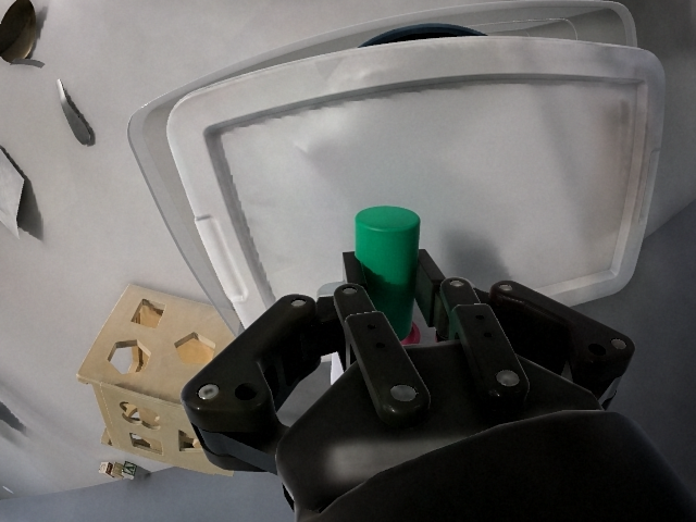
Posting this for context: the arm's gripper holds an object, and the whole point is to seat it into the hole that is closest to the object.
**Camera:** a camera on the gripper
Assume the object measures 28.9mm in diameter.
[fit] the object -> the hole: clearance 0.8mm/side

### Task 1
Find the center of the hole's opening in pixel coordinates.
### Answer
[387, 332]
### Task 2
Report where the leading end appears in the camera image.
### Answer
[383, 327]
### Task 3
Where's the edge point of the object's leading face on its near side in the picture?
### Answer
[379, 346]
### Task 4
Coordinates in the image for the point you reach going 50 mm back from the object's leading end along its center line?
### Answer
[387, 239]
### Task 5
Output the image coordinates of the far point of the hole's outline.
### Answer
[390, 313]
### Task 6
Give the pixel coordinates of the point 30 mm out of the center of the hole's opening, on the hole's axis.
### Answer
[395, 286]
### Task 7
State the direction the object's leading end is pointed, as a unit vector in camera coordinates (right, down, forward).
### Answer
[0.02, 0.88, 0.48]
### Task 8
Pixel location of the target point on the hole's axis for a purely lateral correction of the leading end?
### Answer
[387, 328]
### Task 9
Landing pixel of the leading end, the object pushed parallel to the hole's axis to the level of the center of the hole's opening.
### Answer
[382, 331]
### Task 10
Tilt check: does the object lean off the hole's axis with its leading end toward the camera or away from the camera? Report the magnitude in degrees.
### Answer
toward, 3°
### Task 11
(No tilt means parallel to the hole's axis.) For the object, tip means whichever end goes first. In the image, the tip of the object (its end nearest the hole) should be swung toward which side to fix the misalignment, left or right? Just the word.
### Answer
left
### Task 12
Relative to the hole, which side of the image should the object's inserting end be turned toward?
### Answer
Left
